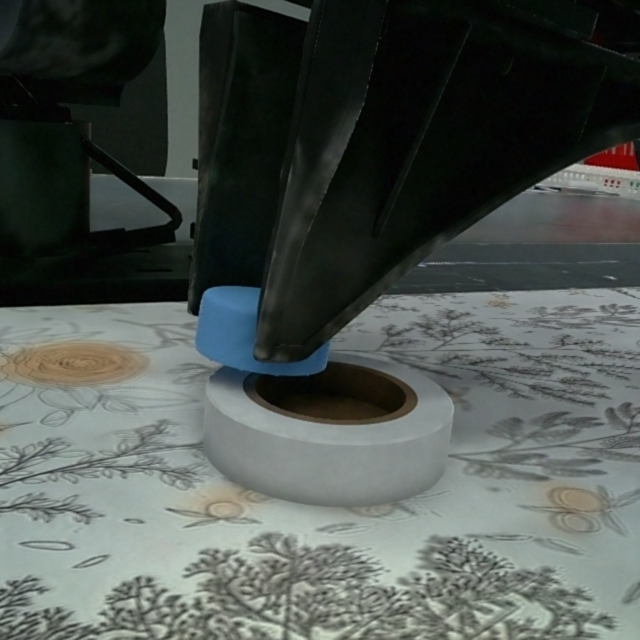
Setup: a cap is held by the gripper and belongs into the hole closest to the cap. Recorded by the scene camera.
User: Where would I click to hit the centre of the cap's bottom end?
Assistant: [260, 355]
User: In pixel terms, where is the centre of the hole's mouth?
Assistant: [330, 389]
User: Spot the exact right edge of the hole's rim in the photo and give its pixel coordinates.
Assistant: [405, 395]
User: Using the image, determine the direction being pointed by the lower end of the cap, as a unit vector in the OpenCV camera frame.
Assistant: [-0.17, 0.96, 0.20]
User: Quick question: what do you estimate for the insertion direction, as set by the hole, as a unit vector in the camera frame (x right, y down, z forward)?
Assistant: [-0.08, 0.96, 0.27]
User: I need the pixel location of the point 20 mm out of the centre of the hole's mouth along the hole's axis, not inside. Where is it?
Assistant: [338, 307]
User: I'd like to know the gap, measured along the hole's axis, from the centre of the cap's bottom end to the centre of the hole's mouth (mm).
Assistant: 4.1 mm
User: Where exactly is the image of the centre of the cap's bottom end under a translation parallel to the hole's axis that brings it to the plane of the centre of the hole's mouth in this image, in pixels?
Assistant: [259, 371]
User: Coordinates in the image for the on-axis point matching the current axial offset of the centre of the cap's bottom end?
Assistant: [331, 373]
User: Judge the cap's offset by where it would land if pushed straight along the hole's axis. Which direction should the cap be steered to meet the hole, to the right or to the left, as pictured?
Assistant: It should be steered to the right.
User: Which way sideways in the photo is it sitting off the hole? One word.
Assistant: left
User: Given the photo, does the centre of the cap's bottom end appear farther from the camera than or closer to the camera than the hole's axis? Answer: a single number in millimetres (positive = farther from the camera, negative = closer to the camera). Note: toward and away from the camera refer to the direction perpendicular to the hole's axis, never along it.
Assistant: 8.8
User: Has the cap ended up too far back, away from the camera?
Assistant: Yes
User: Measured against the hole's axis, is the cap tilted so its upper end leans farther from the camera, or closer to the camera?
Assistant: farther
